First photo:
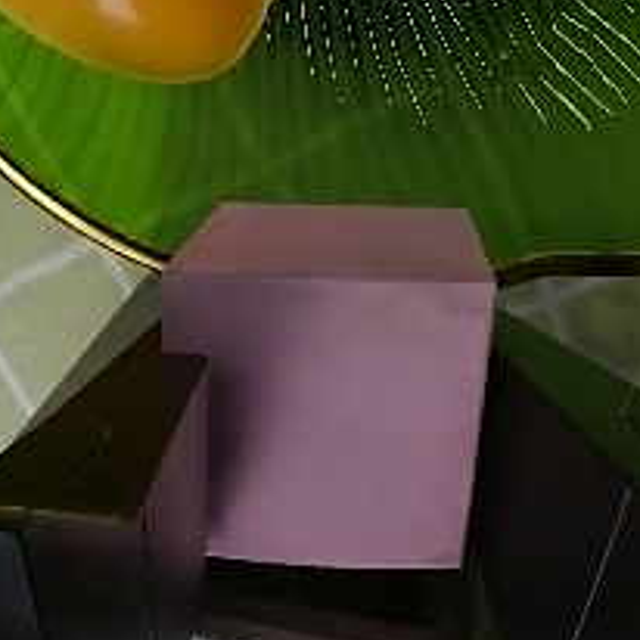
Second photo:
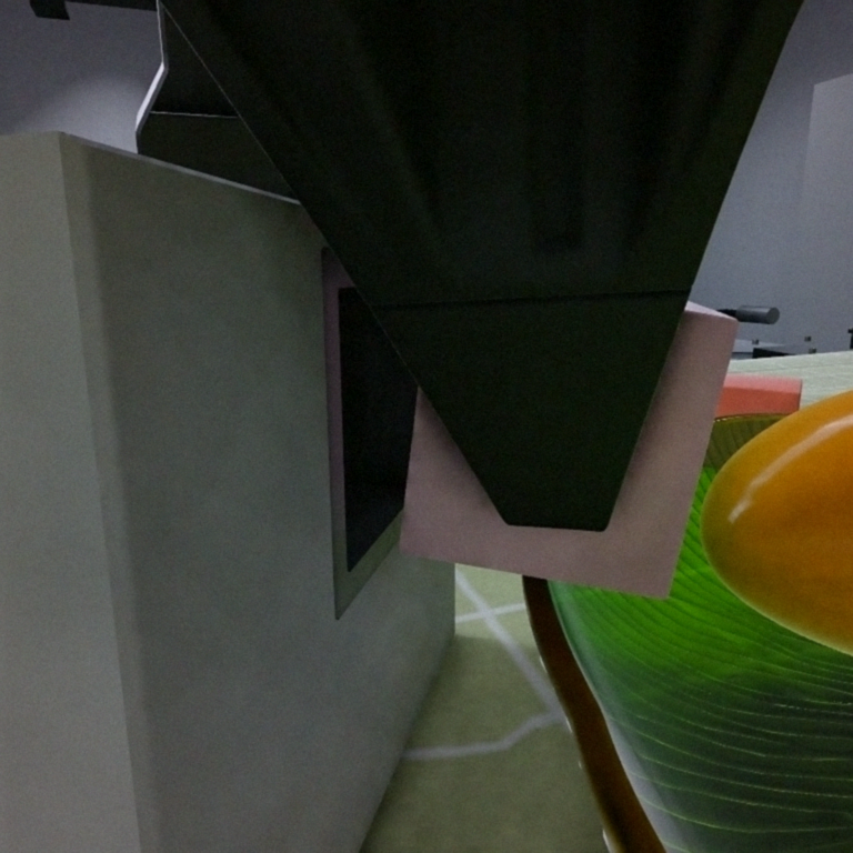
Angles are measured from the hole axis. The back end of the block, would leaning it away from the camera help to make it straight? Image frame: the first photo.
No
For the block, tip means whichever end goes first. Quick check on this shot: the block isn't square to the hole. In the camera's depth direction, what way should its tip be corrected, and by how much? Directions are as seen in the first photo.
Away from the camera, 8°
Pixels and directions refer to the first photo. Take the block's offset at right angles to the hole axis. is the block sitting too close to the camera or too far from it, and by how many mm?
too close to the camera, 3.0 mm
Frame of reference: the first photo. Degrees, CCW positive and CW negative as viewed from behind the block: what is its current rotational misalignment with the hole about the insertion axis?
3°
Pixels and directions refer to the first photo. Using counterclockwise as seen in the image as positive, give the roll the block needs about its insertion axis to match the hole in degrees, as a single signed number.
-3
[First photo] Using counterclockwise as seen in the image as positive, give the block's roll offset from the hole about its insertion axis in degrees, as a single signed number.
3
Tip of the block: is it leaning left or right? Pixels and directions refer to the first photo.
Right.
